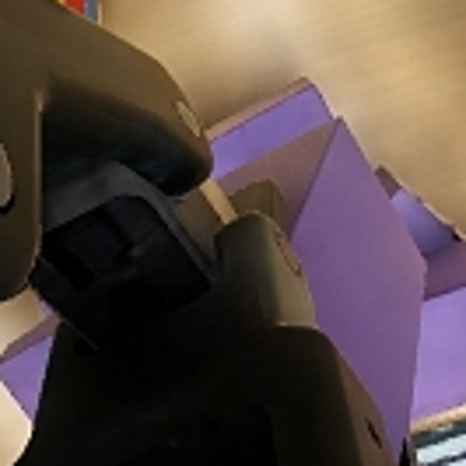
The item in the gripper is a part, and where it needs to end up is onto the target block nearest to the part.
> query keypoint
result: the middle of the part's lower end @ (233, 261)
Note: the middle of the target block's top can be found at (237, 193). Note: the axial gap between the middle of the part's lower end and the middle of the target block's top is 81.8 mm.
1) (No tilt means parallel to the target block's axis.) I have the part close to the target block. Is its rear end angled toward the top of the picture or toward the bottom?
Bottom
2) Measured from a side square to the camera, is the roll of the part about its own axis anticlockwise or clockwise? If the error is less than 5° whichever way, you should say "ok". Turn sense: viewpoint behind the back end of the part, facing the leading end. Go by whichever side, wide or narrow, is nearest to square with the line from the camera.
clockwise
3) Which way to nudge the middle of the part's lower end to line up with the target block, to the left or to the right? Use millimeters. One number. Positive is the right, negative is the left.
0.6
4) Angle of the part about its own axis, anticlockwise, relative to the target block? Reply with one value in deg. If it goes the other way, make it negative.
2
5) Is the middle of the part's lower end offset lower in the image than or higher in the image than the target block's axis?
higher
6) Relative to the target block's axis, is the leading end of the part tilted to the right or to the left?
right
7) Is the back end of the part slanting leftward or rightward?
It slants leftward.
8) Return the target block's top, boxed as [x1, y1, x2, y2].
[104, 81, 372, 298]
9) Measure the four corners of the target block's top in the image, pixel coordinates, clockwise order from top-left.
(104, 200), (315, 81), (372, 187), (165, 298)
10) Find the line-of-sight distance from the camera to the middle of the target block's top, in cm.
25.5 cm
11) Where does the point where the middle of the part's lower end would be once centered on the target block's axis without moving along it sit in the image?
(235, 274)
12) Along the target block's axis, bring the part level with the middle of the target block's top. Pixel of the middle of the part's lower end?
(235, 184)
